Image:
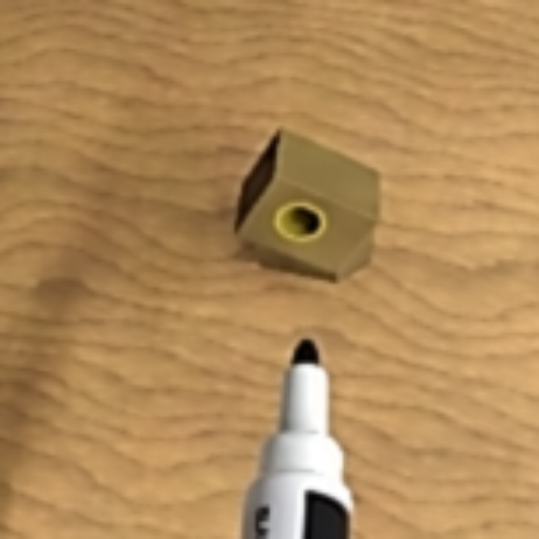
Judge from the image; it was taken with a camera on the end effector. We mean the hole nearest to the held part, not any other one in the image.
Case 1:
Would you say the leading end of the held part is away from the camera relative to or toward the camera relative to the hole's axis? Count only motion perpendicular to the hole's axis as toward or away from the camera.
toward

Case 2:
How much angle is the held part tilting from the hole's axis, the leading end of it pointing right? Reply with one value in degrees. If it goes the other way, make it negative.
0
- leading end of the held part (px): (307, 340)
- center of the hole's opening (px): (300, 222)
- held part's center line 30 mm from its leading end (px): (296, 510)
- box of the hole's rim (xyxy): [278, 206, 321, 237]
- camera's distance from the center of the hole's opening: 16.5 cm
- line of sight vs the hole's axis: 42°
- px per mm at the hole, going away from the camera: 4.1
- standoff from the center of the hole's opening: 3.1 cm
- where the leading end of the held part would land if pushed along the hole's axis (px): (316, 207)
